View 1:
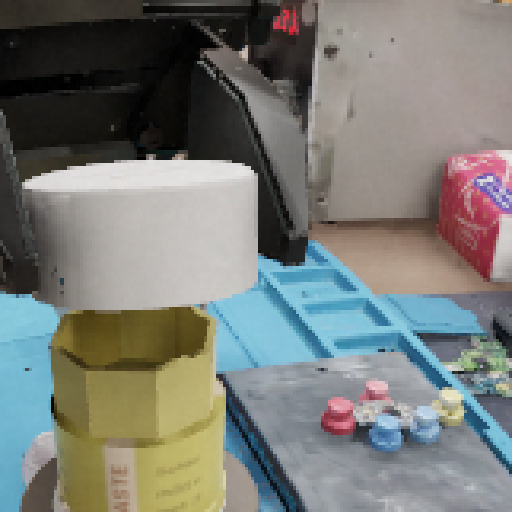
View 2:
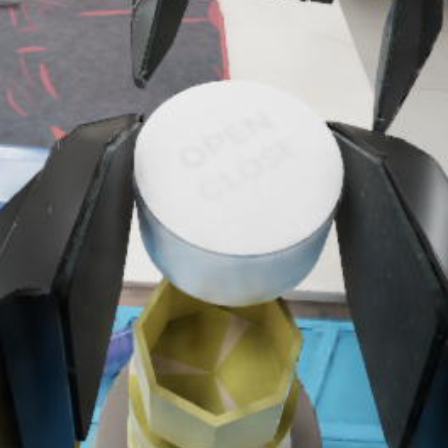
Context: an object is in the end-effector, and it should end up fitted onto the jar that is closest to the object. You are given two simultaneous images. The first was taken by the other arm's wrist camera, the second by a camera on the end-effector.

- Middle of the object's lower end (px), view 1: (143, 280)
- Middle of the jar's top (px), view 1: (134, 330)
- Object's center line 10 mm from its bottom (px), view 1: (140, 218)
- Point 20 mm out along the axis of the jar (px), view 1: (130, 227)
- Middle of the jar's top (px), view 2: (218, 331)
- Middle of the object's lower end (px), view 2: (232, 210)
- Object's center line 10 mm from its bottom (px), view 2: (235, 179)
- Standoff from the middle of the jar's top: 16.2 mm
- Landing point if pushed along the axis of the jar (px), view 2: (225, 265)
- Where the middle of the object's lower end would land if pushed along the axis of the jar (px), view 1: (146, 368)

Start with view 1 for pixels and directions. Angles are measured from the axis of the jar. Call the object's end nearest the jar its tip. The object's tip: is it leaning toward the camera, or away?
toward

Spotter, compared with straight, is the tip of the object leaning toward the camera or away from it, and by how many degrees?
Toward the camera, 12°

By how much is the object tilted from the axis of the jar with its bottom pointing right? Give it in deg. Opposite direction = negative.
1

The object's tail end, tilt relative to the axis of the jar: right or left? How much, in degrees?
1° left

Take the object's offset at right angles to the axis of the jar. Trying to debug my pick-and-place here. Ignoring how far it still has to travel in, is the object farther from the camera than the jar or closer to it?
Closer

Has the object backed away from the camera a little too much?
No

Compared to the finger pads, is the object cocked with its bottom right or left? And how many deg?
0°

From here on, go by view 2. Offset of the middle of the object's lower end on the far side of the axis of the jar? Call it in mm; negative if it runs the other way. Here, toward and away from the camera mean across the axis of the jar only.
13.8
